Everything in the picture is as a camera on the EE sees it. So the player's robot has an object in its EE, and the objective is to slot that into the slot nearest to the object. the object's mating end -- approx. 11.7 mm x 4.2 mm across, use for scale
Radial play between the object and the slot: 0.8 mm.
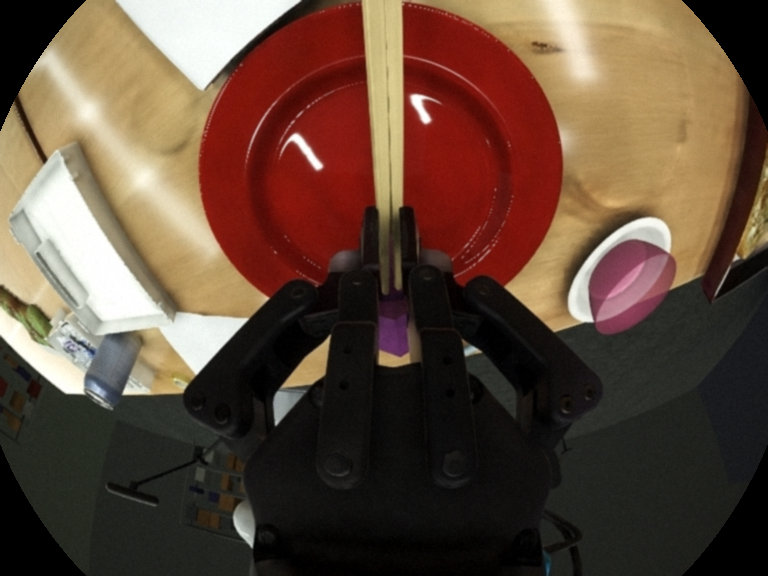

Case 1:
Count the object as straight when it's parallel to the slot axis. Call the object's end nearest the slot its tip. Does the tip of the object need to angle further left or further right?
Further right
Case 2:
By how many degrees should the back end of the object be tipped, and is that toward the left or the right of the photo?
6°, toward the left.
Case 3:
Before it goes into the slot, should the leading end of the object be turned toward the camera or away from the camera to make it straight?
toward
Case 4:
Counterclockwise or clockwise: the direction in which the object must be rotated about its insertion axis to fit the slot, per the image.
clockwise
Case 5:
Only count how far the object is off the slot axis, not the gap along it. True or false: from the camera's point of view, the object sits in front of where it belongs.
False
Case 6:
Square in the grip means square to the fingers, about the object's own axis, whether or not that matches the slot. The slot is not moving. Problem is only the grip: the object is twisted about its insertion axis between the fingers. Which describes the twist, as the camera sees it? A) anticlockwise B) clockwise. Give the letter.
A
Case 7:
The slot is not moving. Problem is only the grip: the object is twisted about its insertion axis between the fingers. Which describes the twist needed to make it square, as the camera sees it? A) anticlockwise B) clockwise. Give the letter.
B
